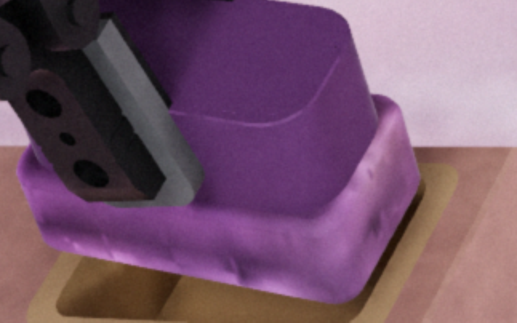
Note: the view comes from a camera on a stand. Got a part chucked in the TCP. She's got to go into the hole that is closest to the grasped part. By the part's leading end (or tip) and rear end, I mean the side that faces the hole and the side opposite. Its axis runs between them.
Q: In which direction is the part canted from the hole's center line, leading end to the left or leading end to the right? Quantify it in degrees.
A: 8° left
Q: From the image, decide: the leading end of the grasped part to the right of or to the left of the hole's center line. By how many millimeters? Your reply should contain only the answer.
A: 2.2 mm right
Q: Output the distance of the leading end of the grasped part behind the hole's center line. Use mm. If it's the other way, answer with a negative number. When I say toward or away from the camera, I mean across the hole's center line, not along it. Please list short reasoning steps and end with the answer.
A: Leading end at (231, 213), hole at (237, 246)
Gap along the axis ≈ 8.8 mm
Pushed straight in, it lands at (252, 247)
Its miss has a component of 8.7 px toward the viewer
Scale that way ≈ 3.38 px/mm
Offset = 8.7 / 3.38 = 2.6 mm
Final answer: -2.6
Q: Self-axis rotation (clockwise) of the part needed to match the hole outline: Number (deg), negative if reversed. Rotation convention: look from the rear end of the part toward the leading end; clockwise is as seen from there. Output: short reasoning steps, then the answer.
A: Across its leading end, its midline runs from (78, 185) to (392, 242)
Matched to the hole, that would run from (78, 185) to (393, 242)
So it's rolled about 0°
Final answer: 0
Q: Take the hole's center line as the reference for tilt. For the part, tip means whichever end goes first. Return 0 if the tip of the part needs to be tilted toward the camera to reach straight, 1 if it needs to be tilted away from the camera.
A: 0
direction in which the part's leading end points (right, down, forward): [0.26, 0.73, 0.64]
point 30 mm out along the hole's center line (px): (163, 125)
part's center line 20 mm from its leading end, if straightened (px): (181, 131)
